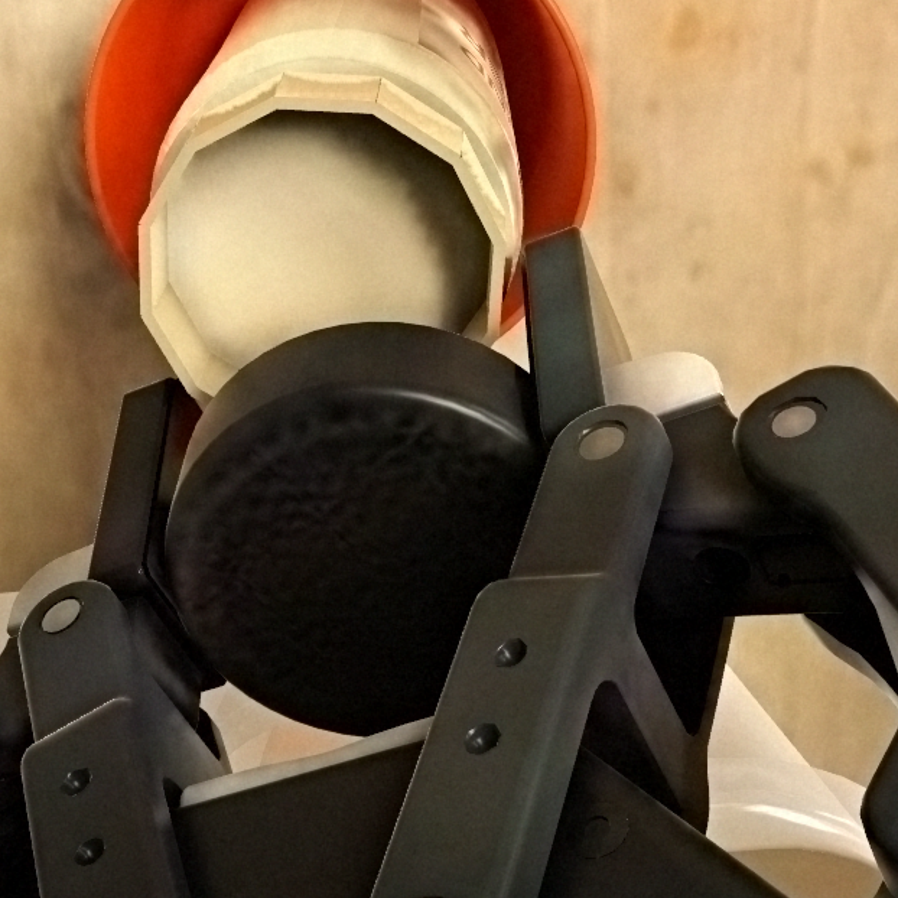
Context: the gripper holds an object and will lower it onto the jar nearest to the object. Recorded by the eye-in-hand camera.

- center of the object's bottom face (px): (386, 501)
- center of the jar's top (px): (320, 281)
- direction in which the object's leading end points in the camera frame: [0.06, -0.56, 0.83]
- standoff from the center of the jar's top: 5.1 mm
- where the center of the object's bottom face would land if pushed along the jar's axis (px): (387, 482)
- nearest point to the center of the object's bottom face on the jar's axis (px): (317, 296)
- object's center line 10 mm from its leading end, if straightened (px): (382, 542)
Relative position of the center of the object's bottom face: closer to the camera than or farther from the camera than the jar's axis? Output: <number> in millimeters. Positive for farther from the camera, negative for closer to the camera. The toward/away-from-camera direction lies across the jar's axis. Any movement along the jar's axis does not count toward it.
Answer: +24.2
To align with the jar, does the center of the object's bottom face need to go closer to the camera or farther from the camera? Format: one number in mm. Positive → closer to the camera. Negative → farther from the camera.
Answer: +24.2
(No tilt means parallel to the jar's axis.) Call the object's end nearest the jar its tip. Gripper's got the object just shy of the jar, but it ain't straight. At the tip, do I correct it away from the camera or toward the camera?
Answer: Away
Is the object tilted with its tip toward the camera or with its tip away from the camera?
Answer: It's tilted 7.4° with its tip toward the camera.
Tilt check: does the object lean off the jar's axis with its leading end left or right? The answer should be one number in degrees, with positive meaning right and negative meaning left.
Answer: -1.1
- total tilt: 7.5°
